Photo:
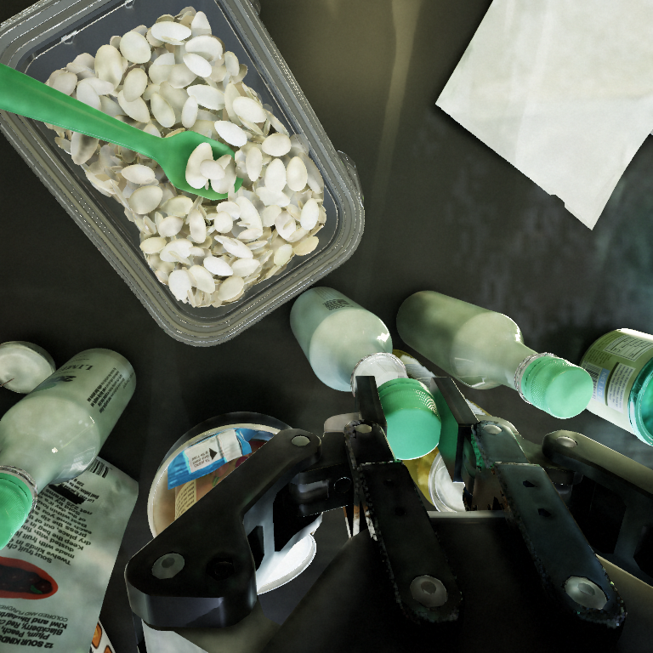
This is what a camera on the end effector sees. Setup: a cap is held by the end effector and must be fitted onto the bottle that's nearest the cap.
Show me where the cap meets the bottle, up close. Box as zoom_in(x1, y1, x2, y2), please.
zoom_in(340, 320, 460, 440)
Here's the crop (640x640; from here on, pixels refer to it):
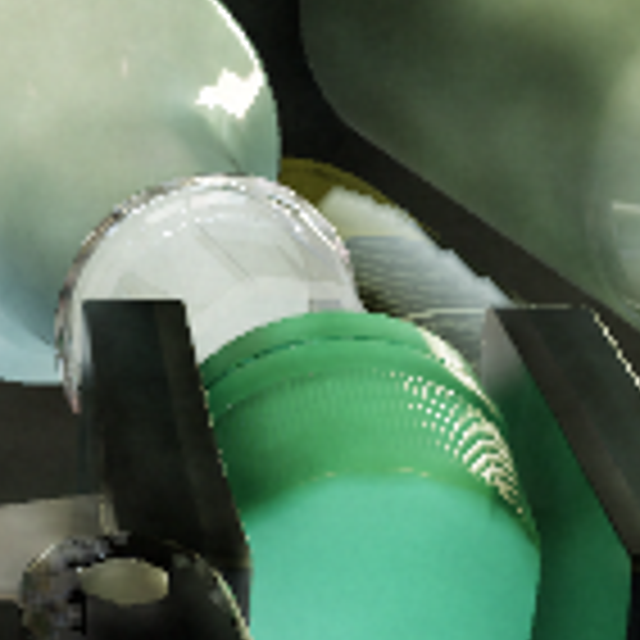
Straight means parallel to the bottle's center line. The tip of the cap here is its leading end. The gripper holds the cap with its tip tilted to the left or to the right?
The tip is tilted to the right.
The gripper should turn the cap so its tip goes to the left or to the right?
So the tip goes to the left.
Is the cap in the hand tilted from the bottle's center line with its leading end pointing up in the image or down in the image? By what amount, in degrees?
14 degrees up
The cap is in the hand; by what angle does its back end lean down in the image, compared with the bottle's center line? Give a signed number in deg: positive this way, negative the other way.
14
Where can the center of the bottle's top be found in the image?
(275, 398)
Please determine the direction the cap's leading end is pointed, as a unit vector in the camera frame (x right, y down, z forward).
[0.00, -0.46, 0.89]
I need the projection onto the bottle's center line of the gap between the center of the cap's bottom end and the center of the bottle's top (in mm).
11
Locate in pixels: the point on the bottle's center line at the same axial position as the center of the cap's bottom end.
(324, 451)
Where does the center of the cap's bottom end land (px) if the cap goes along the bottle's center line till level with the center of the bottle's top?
(275, 396)
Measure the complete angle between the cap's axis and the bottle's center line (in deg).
18
